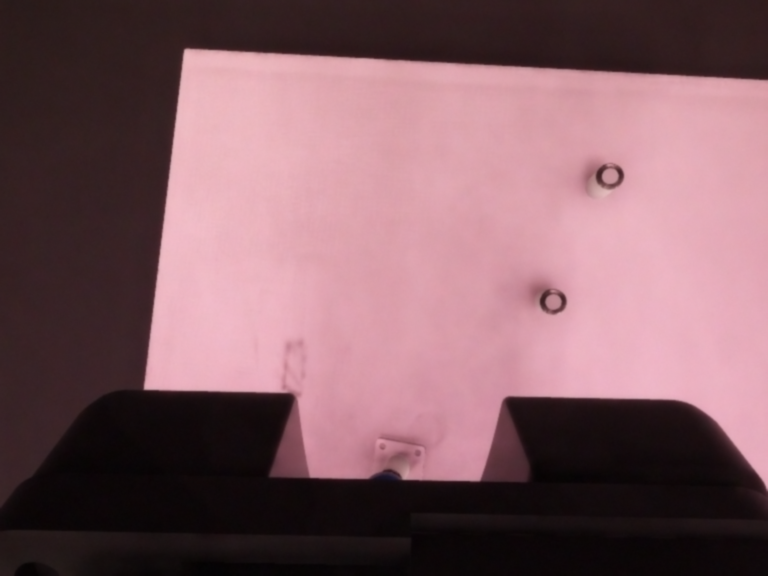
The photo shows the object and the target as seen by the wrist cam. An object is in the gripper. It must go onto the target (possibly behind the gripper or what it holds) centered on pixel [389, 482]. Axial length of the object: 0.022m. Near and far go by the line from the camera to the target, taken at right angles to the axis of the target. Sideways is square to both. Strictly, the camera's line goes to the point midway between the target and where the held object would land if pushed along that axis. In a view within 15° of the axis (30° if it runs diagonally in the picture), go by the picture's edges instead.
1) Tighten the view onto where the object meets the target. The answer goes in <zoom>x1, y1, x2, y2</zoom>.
<zoom>330, 440, 430, 540</zoom>
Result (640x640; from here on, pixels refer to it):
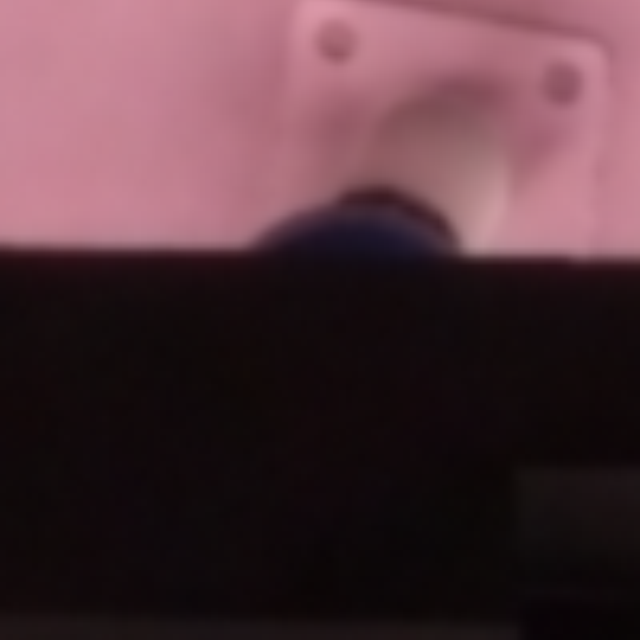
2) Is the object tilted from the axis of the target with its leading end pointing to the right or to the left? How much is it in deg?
8° left
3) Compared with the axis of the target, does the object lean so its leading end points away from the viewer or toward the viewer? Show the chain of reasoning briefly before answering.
Leading end at (350, 354)
10 mm back along its center line: (351, 428)
If it were straight, that would be at (308, 441)
The difference has a component of 30.7 px toward the viewer
At about 21.88 px/mm, that's 30.7 / 21.88 = 1.4 mm
Its back end leans asin(1.4 / 10) = 8° that way, so its leading end points away from the viewer
Answer: away
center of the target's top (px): (382, 274)
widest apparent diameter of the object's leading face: 312 px
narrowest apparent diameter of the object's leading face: 303 px
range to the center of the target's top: 18.2 cm
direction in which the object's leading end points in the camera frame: [0.00, 0.06, 1.00]
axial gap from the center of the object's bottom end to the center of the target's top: 9.7 mm
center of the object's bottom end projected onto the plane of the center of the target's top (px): (387, 280)
